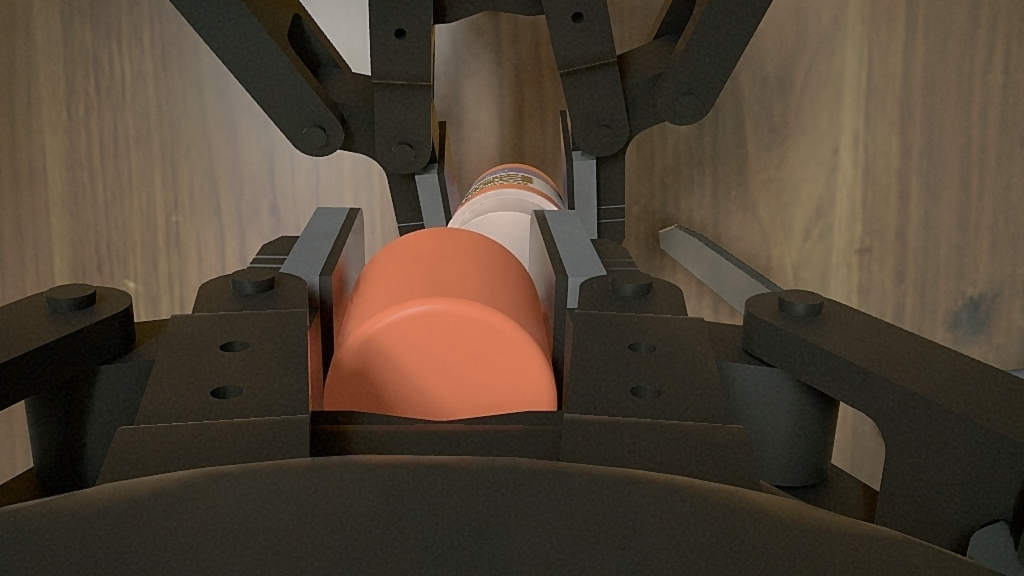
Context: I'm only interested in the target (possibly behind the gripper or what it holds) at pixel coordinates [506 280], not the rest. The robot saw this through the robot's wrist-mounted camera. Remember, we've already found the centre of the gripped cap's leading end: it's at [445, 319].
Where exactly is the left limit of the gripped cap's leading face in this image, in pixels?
[348, 321]

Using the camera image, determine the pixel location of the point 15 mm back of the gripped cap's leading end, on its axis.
[443, 362]

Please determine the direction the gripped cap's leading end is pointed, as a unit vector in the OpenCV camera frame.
[-0.05, -0.33, 0.94]

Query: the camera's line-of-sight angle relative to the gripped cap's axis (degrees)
21

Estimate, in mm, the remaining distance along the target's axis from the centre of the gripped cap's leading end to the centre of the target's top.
Unclear from nearly end-on: about 29 to 47 mm. A side view would settle it.

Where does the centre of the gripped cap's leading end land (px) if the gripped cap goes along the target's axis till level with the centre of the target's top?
[460, 278]

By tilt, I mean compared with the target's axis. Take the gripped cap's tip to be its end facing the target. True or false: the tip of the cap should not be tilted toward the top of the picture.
True

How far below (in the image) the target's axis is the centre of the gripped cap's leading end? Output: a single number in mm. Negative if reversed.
-0.3

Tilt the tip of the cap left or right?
Right

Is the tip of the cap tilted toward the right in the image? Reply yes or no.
no
